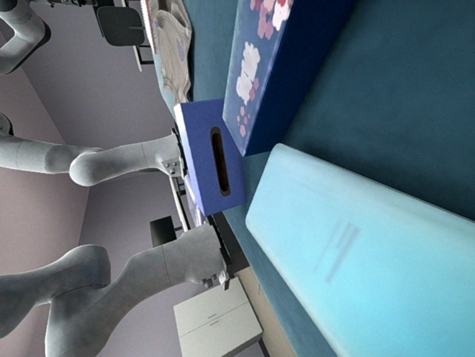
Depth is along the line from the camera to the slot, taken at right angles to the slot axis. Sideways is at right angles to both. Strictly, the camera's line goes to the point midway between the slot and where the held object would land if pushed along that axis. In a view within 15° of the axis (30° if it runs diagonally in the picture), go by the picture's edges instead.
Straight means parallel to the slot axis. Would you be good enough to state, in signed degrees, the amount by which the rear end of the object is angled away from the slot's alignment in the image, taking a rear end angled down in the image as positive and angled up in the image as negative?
+7°

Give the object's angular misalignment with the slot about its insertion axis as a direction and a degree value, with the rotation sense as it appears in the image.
clockwise 25 deg
